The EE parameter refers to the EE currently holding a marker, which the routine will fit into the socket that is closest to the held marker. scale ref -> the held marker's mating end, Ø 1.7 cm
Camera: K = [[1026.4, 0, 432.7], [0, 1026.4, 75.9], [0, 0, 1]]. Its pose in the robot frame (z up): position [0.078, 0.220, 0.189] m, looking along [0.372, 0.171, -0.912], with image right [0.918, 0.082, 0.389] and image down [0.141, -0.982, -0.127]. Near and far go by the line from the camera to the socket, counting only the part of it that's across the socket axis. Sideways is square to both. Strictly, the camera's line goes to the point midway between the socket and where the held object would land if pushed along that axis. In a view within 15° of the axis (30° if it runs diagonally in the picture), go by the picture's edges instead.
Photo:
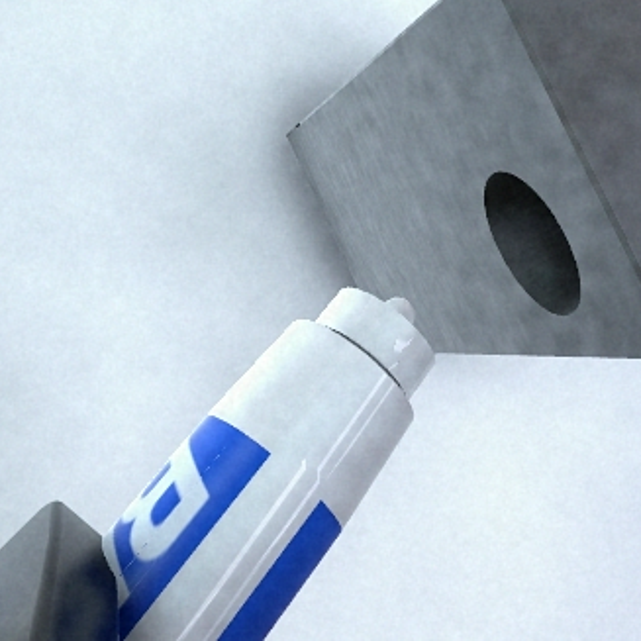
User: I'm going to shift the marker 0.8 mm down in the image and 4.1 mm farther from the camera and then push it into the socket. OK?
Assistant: No. Tilt the marker's back end 22° up in the image and 4° farther from the camera, pivoting on its leading end. Then make that move, and guide it straight in.
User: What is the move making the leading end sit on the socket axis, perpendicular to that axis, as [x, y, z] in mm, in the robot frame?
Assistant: [0.9, -1.6, -3.8]
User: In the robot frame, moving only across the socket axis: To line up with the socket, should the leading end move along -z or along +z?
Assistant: -z
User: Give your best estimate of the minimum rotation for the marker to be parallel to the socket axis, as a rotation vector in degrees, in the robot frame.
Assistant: [5, -8, -20]
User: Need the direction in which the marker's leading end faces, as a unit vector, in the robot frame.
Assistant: [0.62, 0.77, -0.15]
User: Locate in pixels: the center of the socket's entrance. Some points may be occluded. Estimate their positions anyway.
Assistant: x=529, y=243
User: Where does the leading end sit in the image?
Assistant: x=407, y=301
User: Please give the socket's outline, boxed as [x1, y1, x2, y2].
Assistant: [484, 171, 580, 315]
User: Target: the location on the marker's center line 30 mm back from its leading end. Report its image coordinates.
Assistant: x=216, y=547
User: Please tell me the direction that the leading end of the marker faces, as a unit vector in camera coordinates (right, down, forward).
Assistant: [0.58, -0.64, 0.50]
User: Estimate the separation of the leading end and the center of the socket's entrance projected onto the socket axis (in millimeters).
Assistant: 17.8 mm
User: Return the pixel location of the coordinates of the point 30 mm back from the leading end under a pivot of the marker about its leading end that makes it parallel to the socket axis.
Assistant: x=141, y=447
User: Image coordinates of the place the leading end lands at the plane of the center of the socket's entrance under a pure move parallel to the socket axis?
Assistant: x=539, y=230
